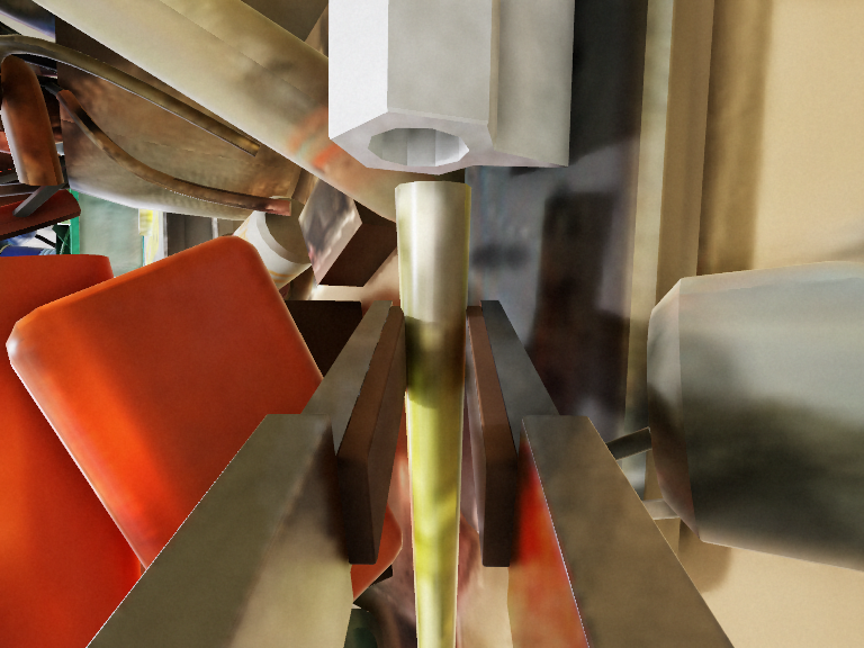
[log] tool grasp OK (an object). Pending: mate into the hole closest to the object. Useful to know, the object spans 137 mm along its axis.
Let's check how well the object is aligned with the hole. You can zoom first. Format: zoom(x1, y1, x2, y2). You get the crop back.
zoom(230, 30, 730, 530)
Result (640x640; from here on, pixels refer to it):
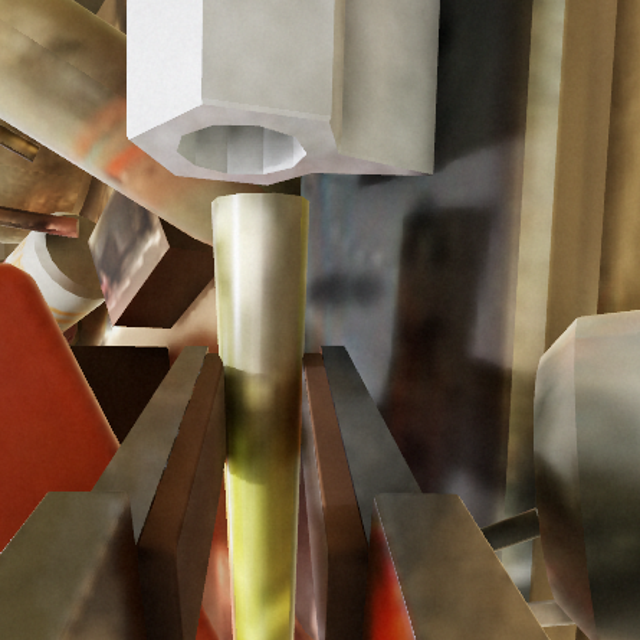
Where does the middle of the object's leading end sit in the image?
(260, 201)
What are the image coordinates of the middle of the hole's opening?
(241, 152)
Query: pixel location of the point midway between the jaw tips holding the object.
(264, 394)
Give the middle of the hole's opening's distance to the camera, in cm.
8.7 cm
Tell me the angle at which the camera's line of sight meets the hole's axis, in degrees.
70.5
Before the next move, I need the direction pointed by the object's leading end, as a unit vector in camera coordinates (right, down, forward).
[-0.01, -0.99, -0.17]
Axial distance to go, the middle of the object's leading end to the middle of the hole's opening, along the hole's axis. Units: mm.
7.8 mm
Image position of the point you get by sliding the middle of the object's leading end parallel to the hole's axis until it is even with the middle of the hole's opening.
(261, 147)
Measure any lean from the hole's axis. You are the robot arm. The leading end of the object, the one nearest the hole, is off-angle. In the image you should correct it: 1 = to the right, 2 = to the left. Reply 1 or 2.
1
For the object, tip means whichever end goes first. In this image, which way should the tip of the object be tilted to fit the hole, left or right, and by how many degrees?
Right, 1.7 degrees
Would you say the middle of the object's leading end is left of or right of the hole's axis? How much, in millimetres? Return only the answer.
3.0 mm right
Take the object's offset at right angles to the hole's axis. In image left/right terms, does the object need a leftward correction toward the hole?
Yes
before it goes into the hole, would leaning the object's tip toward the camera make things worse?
yes
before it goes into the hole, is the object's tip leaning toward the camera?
yes
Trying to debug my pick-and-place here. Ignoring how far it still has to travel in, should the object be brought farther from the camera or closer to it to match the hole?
Farther
